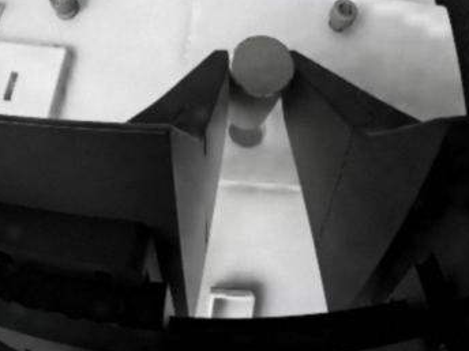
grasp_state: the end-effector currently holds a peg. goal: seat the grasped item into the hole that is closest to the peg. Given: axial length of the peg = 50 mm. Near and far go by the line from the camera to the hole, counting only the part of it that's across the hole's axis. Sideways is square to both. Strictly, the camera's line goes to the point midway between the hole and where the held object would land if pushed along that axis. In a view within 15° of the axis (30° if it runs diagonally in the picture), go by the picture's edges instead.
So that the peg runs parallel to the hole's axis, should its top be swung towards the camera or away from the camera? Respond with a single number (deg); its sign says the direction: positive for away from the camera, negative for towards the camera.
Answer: 4.7
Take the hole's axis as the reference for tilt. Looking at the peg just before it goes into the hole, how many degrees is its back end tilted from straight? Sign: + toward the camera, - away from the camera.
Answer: +4.7°
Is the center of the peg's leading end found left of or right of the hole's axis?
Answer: left
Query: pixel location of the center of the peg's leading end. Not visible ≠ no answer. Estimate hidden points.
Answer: [247, 108]
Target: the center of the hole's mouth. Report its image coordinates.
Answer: [247, 128]
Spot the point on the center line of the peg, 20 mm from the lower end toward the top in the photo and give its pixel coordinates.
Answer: [251, 95]
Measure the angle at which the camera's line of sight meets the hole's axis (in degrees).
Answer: 15.0
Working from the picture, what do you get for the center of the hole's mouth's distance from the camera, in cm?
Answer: 16.2 cm
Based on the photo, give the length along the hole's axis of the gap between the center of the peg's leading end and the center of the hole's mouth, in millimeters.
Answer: 26
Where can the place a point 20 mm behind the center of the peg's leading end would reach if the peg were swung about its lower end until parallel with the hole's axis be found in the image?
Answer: [252, 90]
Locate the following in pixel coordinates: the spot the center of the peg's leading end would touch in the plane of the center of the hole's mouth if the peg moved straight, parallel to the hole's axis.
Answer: [241, 125]
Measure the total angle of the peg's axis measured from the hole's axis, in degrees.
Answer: 4.7
